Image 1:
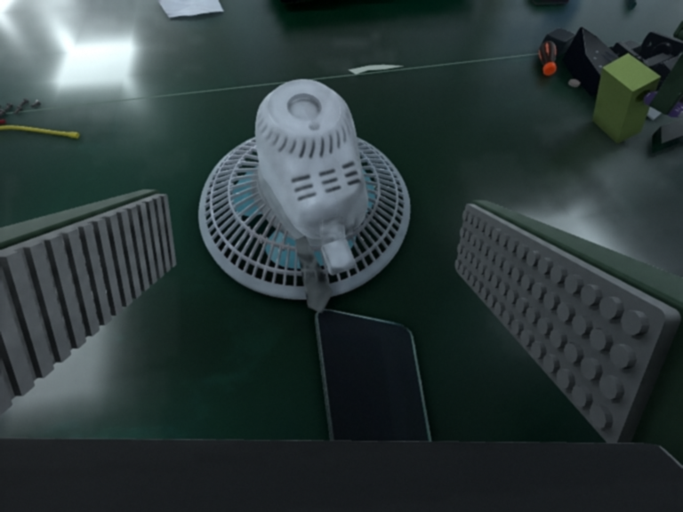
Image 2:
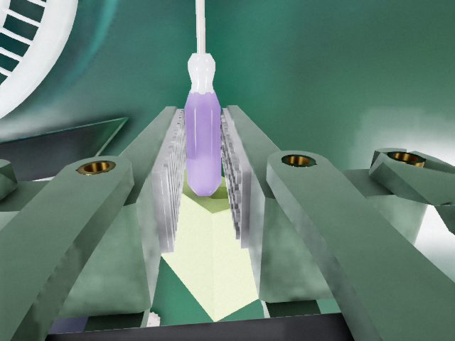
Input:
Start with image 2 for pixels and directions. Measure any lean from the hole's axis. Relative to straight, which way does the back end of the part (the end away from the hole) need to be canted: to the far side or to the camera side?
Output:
Far side
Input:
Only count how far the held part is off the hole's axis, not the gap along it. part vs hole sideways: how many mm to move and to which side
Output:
7.8 mm, right
